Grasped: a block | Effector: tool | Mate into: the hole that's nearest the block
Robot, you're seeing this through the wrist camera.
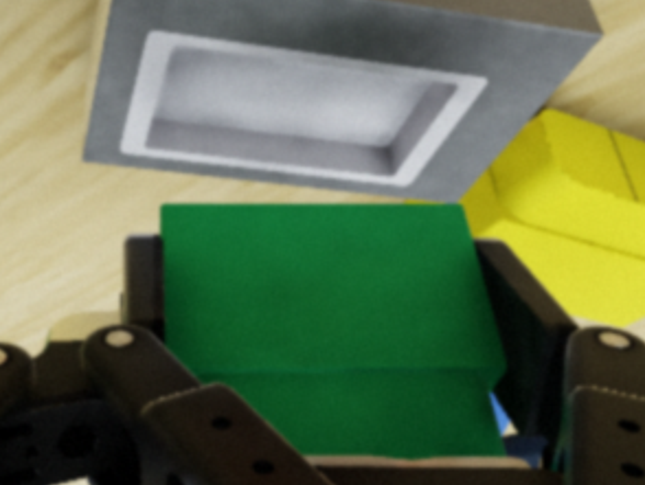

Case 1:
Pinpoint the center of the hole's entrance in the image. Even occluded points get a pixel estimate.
[294, 117]

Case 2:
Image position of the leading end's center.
[301, 246]

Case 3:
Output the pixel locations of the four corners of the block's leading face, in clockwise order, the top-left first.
[160, 202], [464, 203], [424, 285], [159, 285]

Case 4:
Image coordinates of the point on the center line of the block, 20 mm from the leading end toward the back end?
[312, 325]

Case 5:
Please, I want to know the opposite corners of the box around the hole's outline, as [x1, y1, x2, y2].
[143, 44, 460, 177]

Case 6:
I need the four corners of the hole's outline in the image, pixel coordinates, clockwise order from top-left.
[172, 44], [460, 84], [393, 177], [143, 147]

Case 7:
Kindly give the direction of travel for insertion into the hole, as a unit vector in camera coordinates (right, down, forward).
[-0.01, -0.84, 0.54]

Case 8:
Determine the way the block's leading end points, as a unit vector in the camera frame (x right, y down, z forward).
[-0.01, -0.80, 0.60]

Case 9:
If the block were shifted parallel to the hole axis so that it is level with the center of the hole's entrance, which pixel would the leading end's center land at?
[287, 122]

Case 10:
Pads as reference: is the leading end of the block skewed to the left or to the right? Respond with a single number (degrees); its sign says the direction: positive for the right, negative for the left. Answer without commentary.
-1

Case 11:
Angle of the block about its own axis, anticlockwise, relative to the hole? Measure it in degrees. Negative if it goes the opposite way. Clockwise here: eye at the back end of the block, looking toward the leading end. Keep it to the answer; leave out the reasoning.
+10

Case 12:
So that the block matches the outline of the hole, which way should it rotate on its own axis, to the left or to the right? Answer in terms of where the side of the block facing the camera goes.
right

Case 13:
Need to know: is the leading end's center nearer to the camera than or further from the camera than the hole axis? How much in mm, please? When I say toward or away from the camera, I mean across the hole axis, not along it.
1.5 mm further

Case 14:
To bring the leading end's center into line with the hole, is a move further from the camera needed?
no

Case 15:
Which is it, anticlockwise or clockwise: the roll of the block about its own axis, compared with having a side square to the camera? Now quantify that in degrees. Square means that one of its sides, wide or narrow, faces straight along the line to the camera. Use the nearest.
13 degrees clockwise

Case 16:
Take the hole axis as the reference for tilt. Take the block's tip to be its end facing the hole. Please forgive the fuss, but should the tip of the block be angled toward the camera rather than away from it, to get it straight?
Yes

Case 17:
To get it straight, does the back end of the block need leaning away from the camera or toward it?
Away from the camera
